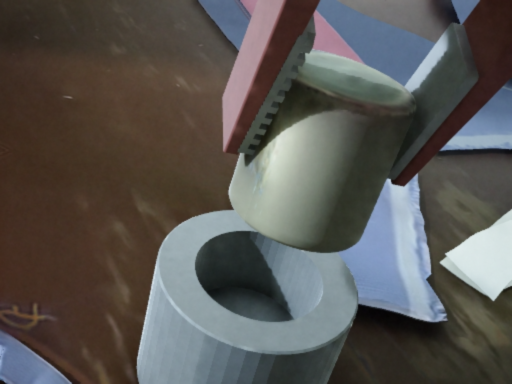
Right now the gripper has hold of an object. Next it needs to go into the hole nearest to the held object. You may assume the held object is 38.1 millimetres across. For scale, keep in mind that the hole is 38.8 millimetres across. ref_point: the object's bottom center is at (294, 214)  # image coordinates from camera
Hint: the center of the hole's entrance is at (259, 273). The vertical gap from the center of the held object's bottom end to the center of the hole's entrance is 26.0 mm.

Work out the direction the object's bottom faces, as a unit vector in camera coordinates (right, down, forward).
[-0.29, 0.84, 0.45]
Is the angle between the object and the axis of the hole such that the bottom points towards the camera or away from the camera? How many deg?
Towards, 8°
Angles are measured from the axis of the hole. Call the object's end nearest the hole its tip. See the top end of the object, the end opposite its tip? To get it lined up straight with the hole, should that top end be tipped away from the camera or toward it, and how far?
Toward the camera, 8 degrees.
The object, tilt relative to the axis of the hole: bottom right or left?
Left
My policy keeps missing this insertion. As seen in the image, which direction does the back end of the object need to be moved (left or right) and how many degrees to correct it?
Left, 3 degrees
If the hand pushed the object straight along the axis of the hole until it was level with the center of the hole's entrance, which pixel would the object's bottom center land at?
(272, 283)
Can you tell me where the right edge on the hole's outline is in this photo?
(322, 293)
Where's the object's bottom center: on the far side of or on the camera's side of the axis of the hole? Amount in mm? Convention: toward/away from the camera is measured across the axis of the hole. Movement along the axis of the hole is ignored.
Camera's side, 2.4 mm
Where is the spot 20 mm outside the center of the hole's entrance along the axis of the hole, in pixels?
(275, 221)
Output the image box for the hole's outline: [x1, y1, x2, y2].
[194, 230, 323, 322]
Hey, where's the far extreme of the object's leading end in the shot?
(302, 185)
